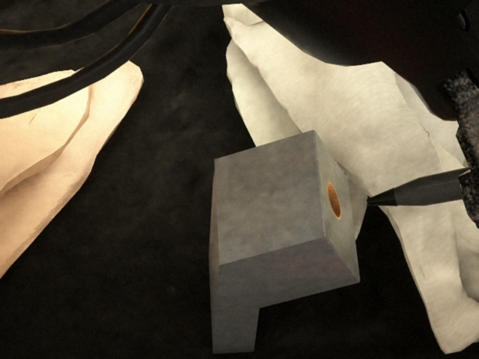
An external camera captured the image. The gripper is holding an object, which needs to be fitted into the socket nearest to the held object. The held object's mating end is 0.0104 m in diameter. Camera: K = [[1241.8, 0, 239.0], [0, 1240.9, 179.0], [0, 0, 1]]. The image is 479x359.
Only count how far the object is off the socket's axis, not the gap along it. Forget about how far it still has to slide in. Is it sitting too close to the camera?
No
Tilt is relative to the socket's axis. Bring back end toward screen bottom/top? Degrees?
Toward screen top, 5°
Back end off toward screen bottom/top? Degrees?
Toward screen bottom, 5°
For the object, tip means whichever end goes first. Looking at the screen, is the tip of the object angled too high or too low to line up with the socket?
Too high
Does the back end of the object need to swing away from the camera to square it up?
No
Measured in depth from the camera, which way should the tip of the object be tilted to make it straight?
Away from the camera
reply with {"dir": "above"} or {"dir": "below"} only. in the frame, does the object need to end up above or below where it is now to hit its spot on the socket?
{"dir": "above"}
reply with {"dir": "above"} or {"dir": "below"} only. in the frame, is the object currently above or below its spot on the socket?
{"dir": "below"}
